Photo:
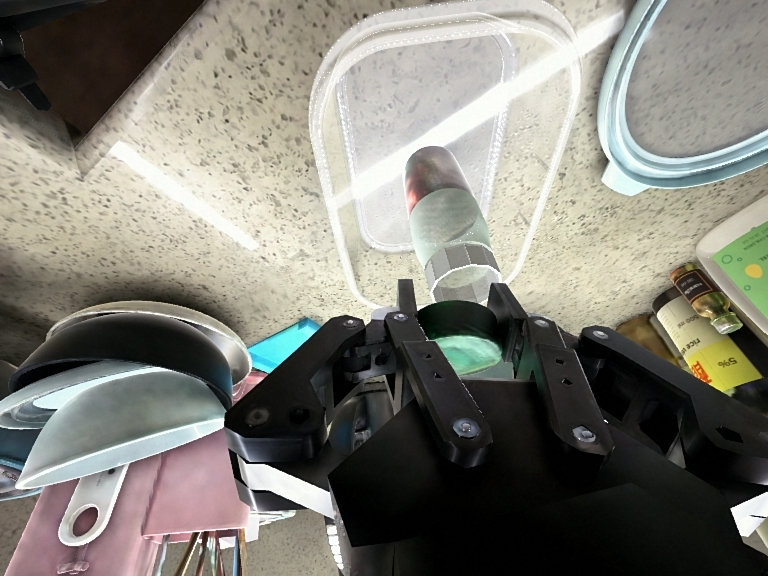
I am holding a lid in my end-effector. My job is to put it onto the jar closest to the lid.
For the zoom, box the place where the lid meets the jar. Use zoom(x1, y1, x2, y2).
zoom(360, 220, 560, 420)
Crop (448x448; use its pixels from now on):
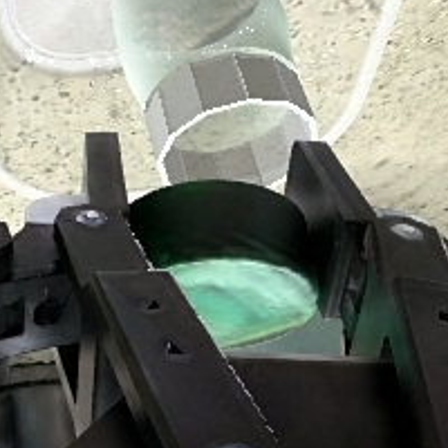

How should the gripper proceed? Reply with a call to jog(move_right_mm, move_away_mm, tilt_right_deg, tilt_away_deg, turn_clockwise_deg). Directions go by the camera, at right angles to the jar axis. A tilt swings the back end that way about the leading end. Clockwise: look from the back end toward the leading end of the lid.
jog(11.2, -1.0, 8, 1, 0)

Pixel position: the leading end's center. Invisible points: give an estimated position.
(205, 235)

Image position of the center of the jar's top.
(237, 154)

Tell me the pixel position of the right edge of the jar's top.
(318, 132)

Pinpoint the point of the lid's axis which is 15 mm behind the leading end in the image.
(212, 299)

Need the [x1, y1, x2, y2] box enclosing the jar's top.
[157, 99, 318, 201]

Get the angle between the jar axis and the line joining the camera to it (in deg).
54 degrees

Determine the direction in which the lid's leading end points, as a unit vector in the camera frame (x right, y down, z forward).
[0.04, -0.79, 0.61]

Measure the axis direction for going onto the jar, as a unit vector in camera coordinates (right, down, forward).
[-0.10, -0.77, 0.63]

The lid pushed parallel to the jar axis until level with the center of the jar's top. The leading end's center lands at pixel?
(189, 170)

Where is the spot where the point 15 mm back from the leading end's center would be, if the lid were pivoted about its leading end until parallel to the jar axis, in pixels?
(222, 298)

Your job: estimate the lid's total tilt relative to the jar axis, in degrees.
8 degrees
